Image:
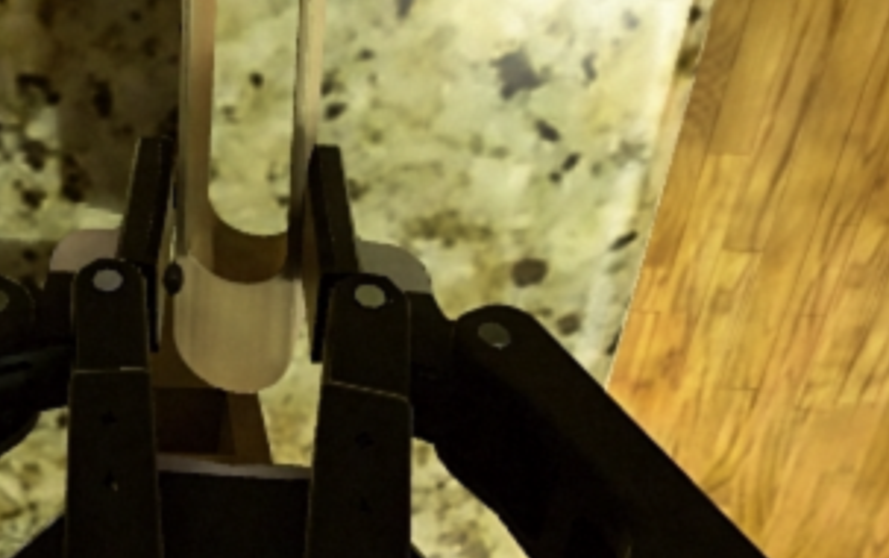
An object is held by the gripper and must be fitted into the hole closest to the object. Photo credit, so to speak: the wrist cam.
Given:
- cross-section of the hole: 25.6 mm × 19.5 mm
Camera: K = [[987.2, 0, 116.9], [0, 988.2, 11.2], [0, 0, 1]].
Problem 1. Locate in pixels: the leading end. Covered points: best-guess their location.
(238, 363)
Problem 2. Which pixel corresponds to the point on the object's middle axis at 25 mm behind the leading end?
(243, 263)
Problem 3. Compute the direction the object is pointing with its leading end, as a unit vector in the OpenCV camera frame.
[0.00, 0.94, 0.34]
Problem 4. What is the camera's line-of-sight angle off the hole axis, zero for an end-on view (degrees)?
48
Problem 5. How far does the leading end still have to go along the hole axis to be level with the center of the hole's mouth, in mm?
13.3 mm
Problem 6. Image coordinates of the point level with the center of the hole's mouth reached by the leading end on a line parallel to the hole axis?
(232, 413)
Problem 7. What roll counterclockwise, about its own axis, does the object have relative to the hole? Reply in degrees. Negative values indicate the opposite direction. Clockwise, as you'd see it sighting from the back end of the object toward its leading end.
-20
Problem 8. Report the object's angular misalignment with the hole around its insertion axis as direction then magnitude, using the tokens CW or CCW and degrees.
CW 20
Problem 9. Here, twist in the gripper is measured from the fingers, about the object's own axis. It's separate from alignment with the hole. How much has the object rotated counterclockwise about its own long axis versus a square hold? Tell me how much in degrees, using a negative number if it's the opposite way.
-12
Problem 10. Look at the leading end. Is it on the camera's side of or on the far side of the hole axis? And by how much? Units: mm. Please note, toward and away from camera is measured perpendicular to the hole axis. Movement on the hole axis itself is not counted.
4.6 mm to the far side
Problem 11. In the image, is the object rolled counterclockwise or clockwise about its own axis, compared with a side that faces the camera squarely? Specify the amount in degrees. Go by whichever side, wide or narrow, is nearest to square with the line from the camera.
11 degrees clockwise
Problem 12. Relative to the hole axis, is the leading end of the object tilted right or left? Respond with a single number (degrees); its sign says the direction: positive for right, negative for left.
4
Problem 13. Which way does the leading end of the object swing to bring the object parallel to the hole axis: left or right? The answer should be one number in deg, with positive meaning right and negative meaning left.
-4
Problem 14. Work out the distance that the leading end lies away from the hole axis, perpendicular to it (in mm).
13.7
